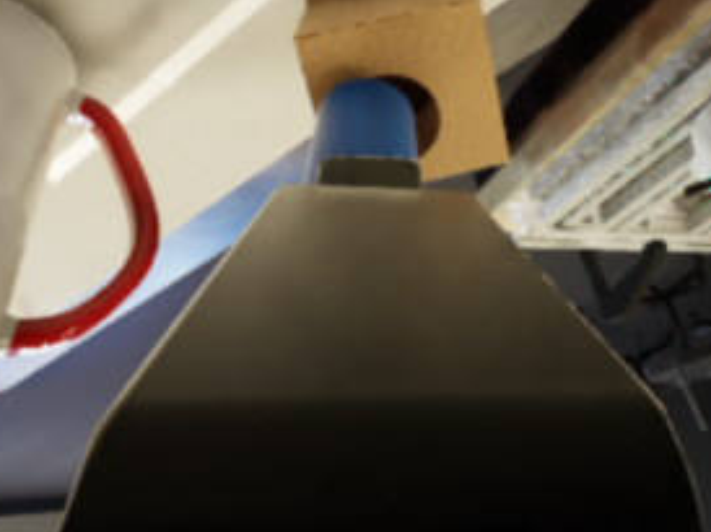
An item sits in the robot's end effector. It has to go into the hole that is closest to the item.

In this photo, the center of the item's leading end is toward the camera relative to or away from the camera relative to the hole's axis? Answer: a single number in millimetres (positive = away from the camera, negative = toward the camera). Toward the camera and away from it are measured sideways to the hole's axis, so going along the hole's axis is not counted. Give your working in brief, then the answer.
Leading end at (365,121), hole at (390,121)
Gap along the axis ≈ 1.1 mm
Pushed straight in, it lands at (365,120)
Its miss has a component of 2.4 px toward the camera
Scale that way ≈ 2.94 px/mm
Offset = 2.4 / 2.94 = 0.8 mm
=> -0.8
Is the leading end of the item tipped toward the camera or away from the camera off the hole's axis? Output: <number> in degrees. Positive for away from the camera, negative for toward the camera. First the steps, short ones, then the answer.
Leading end at (365,121)
10 mm back along its center line: (364,139)
If it were straight, that would be at (365,137)
The difference has a component of 2.0 px away from the camera
At about 3.1 px/mm, that's 2.0 / 3.1 = 0.6 mm
Its back end leans asin(0.6 / 10) = 3° that way, so its leading end points toward the camera
=> -3
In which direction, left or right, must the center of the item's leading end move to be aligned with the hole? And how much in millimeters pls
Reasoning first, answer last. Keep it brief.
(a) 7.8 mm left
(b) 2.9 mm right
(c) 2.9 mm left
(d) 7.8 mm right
Leading end at (365,121), hole at (390,121)
Gap along the axis ≈ 1.1 mm
Pushed straight in, it lands at (365,120)
Its miss has a component of 25.1 px left
Scale that way ≈ 3.23 px/mm
Offset = 25.1 / 3.23 = 7.8 mm
=> d
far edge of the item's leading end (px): (366,163)
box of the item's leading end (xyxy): [316, 77, 414, 163]
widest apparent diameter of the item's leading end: 97 px
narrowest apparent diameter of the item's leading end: 85 px
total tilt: 4°
